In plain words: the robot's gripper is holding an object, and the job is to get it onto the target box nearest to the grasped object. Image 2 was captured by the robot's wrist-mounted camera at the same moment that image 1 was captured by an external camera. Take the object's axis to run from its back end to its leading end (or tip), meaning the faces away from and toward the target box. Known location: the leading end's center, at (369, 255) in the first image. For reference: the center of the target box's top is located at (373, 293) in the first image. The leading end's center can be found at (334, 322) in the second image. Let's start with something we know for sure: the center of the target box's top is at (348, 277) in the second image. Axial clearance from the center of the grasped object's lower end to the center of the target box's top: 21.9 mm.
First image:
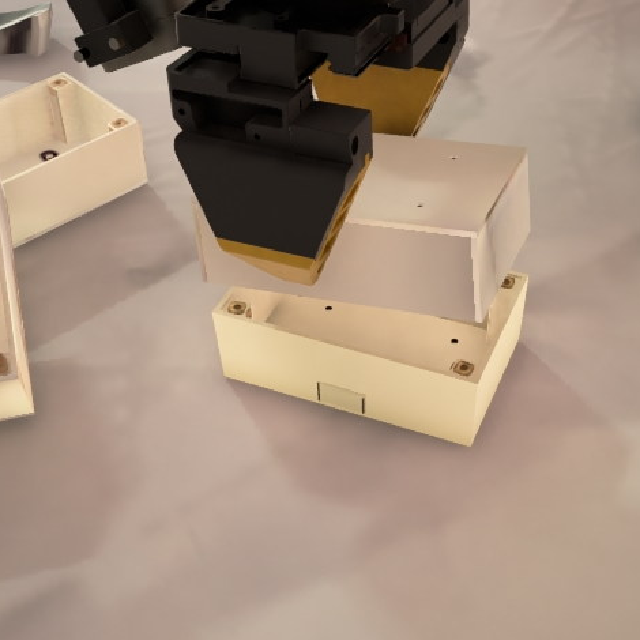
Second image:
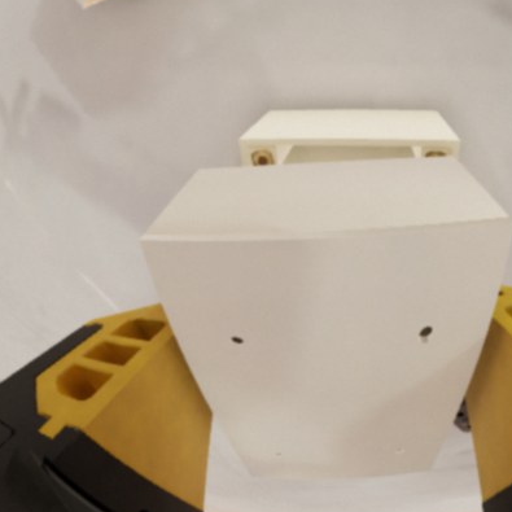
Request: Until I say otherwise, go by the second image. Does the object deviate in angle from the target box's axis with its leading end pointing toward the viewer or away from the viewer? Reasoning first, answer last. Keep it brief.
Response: Leading end at (334, 322)
30 mm back along its center line: (335, 397)
If it were straight, that would be at (323, 402)
The difference has a component of 5.5 px toward the viewer
At about 1.5 px/mm, that's 5.5 / 1.5 = 3.7 mm
Its back end leans asin(3.7 / 30) = 7° that way, so its leading end points away from the viewer
So: away
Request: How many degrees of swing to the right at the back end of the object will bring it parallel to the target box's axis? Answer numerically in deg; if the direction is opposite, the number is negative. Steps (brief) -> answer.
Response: Leading end at (334, 322)
30 mm back along its center line: (335, 397)
If it were straight, that would be at (323, 402)
The difference has a component of 11.3 px to the right
At about 3.73 px/mm, that's 11.3 / 3.73 = 3.0 mm
Its back end leans asin(3.0 / 30) = 6° that way, so its leading end points to the left
So: -6
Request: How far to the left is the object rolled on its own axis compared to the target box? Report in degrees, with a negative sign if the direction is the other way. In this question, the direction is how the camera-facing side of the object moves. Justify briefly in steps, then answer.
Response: Across its leading end, its midline runs from (234, 322) to (434, 314)
Matched to the target box, that would run from (234, 320) to (434, 315)
So it's rolled about 1° to the left
So: 1
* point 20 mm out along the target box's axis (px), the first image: (372, 254)
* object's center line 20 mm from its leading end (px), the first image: (365, 209)
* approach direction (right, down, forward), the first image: [0.00, 0.74, 0.67]
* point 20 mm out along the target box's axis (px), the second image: (344, 318)
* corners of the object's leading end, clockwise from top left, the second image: (199, 169), (453, 155), (416, 400), (262, 406)
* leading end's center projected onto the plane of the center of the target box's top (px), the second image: (339, 277)
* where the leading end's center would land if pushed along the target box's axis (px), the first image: (370, 298)
